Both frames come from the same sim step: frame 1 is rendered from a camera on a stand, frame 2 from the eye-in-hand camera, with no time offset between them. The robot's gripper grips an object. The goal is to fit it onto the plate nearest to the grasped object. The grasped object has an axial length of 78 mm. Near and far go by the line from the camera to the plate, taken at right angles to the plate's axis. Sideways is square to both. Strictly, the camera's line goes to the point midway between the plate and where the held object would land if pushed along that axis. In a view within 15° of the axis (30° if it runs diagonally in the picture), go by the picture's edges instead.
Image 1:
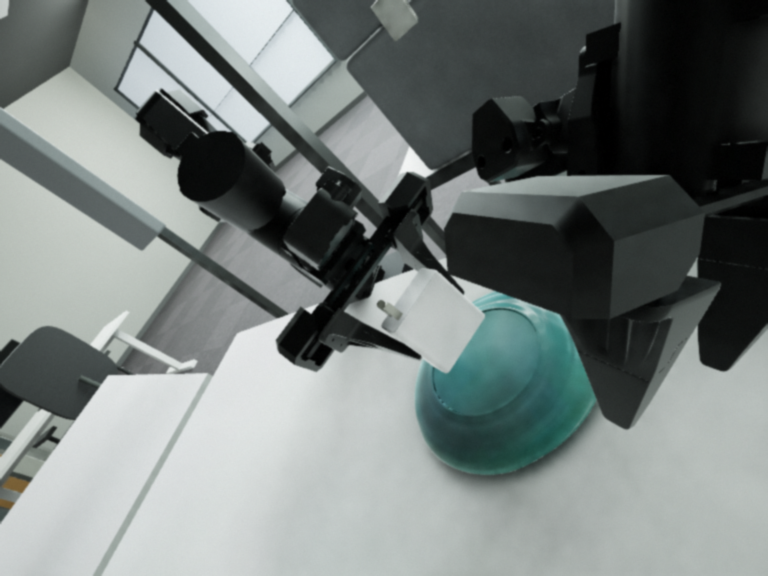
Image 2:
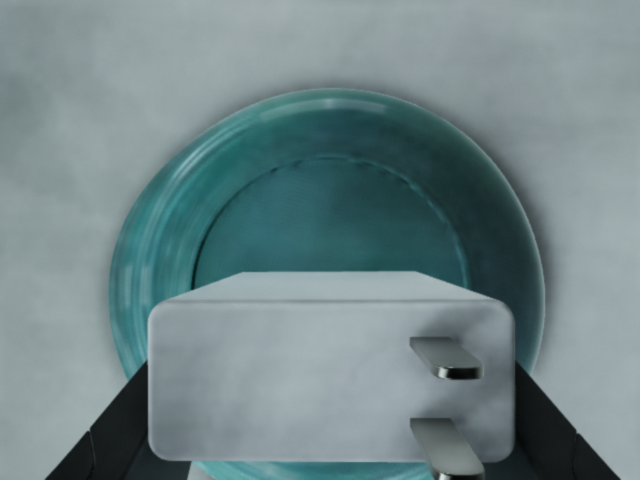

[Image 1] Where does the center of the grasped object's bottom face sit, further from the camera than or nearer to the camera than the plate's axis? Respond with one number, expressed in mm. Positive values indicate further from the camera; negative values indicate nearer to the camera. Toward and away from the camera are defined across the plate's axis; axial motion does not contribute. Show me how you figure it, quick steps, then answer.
Leading end at (458, 340), plate at (480, 359)
Gap along the axis ≈ 27.8 mm
Pushed straight on, it lands at (476, 356)
Its miss has a component of 5.1 px further from the camera
Scale that way ≈ 0.87 px/mm
Offset = 5.1 / 0.87 = 5.9 mm
Final answer: 5.9
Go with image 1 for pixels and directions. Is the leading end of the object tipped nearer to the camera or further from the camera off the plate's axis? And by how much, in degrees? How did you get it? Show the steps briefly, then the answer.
If it were straight, the object would be seen about 48° from end-on
It's seen about 53° from end-on
Its rear end leans 53 - 48 = 5° further from the camera, so its leading end points nearer to the camera
Final answer: 5 degrees nearer
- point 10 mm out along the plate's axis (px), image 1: (474, 353)
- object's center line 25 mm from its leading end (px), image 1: (438, 324)
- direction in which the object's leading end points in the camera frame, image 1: [0.71, 0.58, 0.41]
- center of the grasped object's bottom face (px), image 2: (329, 313)
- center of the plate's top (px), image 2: (330, 291)
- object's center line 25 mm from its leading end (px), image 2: (329, 331)
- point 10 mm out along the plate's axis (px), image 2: (330, 292)
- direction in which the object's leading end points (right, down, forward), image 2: [0.02, 0.00, 1.00]
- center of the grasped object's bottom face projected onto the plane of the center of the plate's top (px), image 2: (330, 308)
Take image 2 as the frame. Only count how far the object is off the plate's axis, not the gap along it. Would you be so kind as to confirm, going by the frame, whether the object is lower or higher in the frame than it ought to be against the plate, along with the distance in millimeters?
Lower, 6.0 mm
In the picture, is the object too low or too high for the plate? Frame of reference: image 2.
It's too low in the picture.
